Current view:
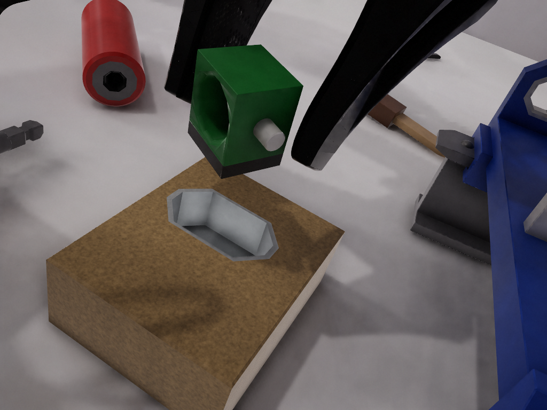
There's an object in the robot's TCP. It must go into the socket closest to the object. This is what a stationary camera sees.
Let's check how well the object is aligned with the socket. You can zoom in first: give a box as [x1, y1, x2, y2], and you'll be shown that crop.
[30, 40, 370, 380]
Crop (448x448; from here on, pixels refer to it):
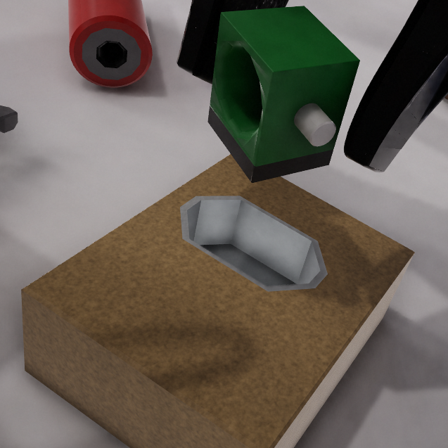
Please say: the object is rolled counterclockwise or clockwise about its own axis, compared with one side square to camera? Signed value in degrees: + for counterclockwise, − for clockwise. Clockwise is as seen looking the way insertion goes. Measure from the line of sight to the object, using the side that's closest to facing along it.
36
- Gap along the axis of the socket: 28.3 mm
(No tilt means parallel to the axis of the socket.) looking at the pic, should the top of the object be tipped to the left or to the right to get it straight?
right
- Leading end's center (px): [268, 144]
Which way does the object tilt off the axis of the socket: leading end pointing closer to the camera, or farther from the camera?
Farther
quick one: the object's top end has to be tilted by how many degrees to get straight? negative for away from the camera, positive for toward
-5°
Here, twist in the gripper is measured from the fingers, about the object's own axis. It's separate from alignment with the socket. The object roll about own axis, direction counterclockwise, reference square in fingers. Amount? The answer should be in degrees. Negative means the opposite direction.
-27
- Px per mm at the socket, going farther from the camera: 2.6
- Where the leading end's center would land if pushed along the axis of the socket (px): [244, 235]
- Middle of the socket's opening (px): [252, 240]
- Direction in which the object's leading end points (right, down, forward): [-0.22, 0.70, 0.68]
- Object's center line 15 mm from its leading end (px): [279, 88]
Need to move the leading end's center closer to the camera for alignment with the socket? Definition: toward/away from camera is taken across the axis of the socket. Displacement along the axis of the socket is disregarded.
Yes
